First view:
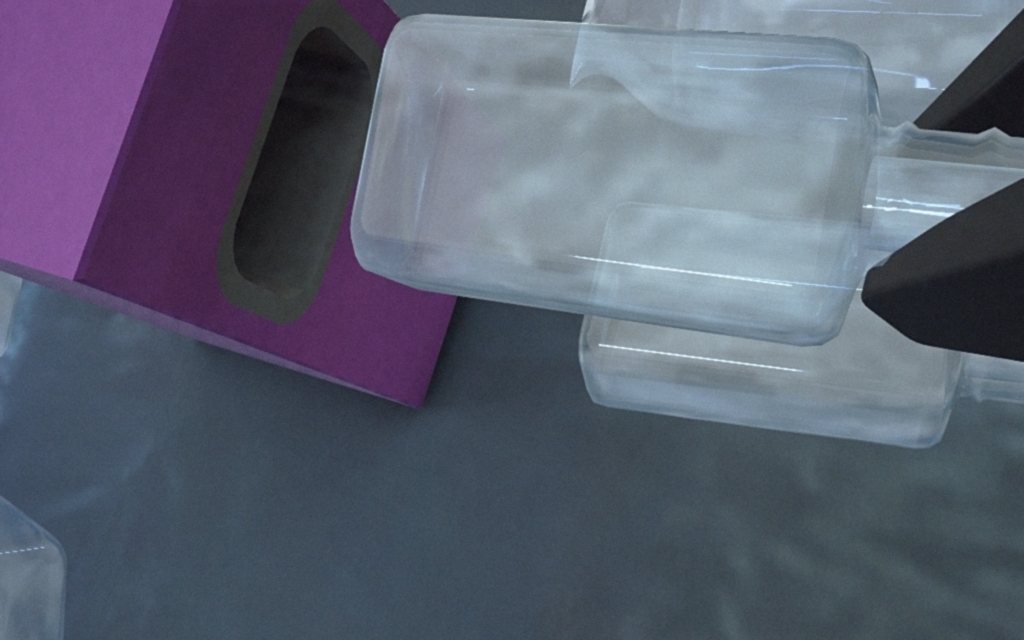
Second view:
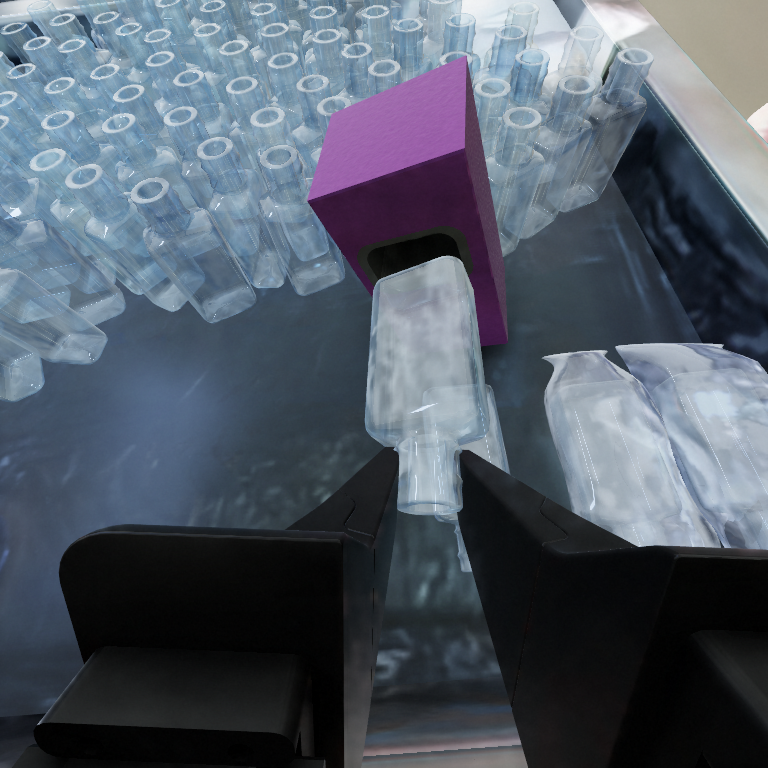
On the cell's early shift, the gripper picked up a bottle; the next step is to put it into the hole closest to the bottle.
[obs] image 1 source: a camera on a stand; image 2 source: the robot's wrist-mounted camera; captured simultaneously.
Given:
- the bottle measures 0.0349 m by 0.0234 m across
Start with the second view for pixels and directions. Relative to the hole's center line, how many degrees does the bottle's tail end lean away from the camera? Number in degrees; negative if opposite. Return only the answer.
-5

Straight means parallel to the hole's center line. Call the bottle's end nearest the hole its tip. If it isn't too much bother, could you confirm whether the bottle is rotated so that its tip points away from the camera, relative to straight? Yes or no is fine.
Yes

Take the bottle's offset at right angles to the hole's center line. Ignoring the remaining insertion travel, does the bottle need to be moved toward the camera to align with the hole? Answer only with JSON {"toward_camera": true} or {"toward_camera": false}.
{"toward_camera": false}

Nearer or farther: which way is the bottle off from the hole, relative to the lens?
Nearer

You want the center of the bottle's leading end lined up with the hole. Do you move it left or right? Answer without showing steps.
left

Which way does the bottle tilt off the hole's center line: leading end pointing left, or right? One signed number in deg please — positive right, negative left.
-4

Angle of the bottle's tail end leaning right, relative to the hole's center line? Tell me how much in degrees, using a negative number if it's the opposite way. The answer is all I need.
4

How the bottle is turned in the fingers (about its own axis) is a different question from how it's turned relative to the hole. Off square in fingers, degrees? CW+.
-27°

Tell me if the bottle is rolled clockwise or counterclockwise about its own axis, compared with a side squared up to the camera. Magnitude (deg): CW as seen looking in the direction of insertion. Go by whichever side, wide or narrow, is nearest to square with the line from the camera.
counterclockwise, 21 degrees

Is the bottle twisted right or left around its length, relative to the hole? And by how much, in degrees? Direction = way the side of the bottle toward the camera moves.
left, 4 degrees

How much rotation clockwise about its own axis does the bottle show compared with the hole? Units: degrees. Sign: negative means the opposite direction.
-4

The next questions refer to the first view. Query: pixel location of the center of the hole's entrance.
[307, 166]

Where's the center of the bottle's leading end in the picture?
[398, 152]

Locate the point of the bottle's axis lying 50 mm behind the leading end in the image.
[765, 191]

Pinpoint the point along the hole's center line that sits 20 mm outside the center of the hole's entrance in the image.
[435, 198]

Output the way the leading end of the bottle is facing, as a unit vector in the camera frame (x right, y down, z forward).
[-0.92, -0.14, 0.37]

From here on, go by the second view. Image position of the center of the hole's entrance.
[414, 264]

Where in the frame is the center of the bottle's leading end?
[422, 286]

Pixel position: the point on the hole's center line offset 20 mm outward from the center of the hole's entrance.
[411, 304]

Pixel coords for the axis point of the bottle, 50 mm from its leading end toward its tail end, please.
[425, 403]

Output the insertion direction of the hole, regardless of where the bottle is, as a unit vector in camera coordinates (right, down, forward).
[0.11, -0.90, 0.42]

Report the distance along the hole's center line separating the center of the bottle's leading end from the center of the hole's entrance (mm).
13.5 mm

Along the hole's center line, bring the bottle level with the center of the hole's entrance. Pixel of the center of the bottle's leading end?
[424, 259]

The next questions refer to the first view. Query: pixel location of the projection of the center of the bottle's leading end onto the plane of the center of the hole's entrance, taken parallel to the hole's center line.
[313, 132]

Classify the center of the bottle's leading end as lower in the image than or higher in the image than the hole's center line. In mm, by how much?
higher, 4.7 mm

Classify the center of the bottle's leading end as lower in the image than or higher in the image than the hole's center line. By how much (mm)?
higher, 4.7 mm
